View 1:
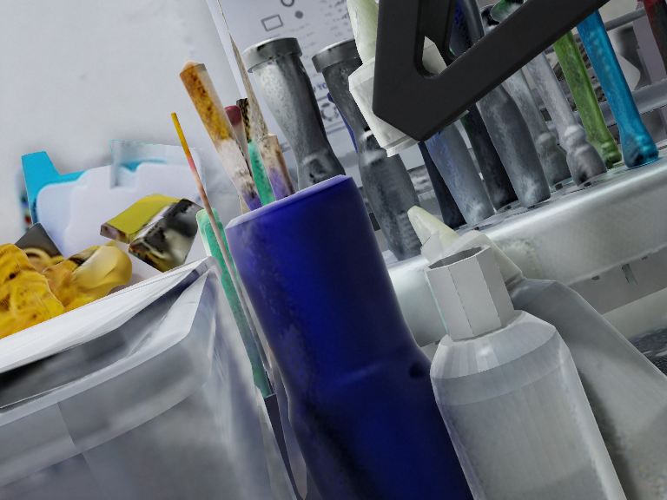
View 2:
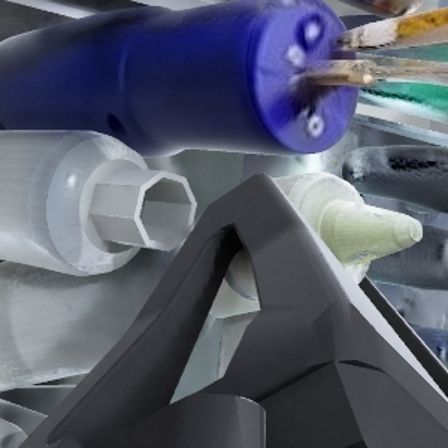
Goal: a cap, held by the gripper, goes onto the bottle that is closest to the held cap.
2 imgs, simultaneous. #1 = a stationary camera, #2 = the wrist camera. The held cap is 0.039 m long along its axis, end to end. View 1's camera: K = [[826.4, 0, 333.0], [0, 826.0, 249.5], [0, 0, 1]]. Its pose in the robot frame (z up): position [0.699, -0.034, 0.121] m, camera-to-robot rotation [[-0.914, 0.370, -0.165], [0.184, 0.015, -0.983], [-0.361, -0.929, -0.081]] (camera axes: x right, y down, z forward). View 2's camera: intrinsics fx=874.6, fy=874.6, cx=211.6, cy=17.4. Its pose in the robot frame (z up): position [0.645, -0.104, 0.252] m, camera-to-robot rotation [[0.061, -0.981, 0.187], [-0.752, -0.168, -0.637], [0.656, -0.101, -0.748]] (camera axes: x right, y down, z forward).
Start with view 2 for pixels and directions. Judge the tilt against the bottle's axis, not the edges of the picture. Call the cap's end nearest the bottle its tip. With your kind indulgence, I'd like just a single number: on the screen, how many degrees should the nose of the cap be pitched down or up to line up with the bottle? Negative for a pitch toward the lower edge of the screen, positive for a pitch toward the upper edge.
+9°

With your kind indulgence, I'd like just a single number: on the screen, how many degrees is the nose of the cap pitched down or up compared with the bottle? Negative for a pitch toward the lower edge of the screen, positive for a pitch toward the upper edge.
-9°

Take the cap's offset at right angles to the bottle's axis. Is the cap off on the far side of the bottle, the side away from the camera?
No
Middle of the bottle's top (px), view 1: [456, 257]
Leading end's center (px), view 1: [428, 134]
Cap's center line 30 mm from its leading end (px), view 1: [368, 24]
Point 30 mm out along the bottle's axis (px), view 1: [413, 144]
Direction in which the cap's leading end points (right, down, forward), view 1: [0.49, 0.86, 0.13]
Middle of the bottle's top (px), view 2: [166, 210]
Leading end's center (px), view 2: [255, 240]
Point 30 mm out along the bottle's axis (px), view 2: [257, 220]
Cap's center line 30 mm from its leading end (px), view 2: [371, 229]
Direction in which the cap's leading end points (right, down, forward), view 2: [-0.64, 0.25, 0.72]
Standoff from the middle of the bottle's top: 31.0 mm
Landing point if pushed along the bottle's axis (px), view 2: [160, 228]
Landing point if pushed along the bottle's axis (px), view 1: [472, 251]
